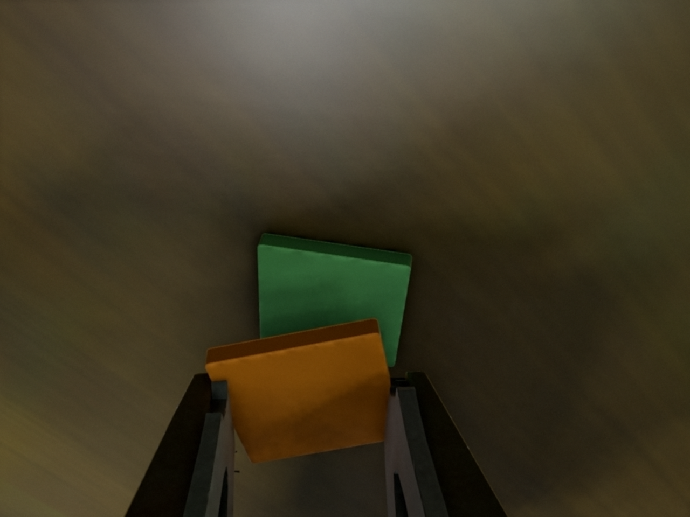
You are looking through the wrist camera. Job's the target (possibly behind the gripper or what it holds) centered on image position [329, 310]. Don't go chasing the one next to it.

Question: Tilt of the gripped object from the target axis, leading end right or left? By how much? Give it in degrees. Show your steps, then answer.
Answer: Leading end at [309, 387]
10 mm back along its center line: [311, 442]
If it were straight, that would be at [296, 443]
The difference has a component of 15.3 px right
At about 7.08 px/mm, that's 15.3 / 7.08 = 2.2 mm
Its rear end leans asin(2.2 / 10) = 13° that way, so its leading end points left
Answer: Left, 13 deg

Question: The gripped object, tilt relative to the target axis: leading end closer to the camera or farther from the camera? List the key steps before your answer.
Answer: If it were straight, the gripped object would be seen about 53° from end-on
It's seen about 50° from end-on
Its rear end leans 53 - 50 = 3° closer to the camera, so its leading end points farther from the camera
Answer: Farther

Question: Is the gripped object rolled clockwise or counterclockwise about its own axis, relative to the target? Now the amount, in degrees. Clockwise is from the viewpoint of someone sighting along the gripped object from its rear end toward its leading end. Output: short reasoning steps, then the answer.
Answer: Across its leading end, its midline runs from [230, 401] to [389, 372]
Matched to the target, that would run from [227, 388] to [389, 385]
So it's rolled about 14° counterclockwise
Answer: Counterclockwise, 14 deg

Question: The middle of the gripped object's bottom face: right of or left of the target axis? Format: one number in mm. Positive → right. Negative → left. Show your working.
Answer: Leading end at [309, 387], target at [329, 310]
Gap along the axis ≈ 16.7 mm
Pushed straight on, it lands at [327, 309]
Its miss has a component of 2.5 px left
Scale that way ≈ 5.89 px/mm
Offset = 2.5 / 5.89 = 0.4 mm
Answer: -0.4

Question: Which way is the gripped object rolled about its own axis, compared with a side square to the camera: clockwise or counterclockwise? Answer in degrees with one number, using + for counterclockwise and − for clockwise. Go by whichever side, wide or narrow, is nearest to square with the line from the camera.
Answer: +11

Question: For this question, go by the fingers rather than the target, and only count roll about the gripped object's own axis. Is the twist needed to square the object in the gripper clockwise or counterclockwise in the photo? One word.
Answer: clockwise

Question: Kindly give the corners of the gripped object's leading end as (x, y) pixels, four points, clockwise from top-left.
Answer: [205, 348], [376, 316], [399, 421], [251, 447]

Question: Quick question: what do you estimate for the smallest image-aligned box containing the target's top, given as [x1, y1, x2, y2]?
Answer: [256, 244, 411, 368]

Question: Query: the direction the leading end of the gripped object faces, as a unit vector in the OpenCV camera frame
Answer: [-0.08, -0.64, 0.76]

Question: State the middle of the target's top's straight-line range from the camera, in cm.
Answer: 11.9 cm

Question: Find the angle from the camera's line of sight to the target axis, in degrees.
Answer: 47 deg

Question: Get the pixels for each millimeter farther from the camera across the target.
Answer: 4.1
